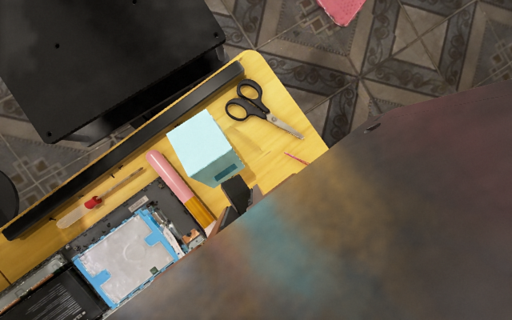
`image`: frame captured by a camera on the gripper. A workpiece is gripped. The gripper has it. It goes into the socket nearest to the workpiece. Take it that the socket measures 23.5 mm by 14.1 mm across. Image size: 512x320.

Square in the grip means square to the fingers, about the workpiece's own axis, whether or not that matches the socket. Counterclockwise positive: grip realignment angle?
+27°

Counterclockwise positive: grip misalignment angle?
-27°

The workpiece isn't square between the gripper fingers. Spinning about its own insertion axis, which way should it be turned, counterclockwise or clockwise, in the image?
counterclockwise

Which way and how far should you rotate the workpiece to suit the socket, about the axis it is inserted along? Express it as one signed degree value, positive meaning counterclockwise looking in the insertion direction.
+21°
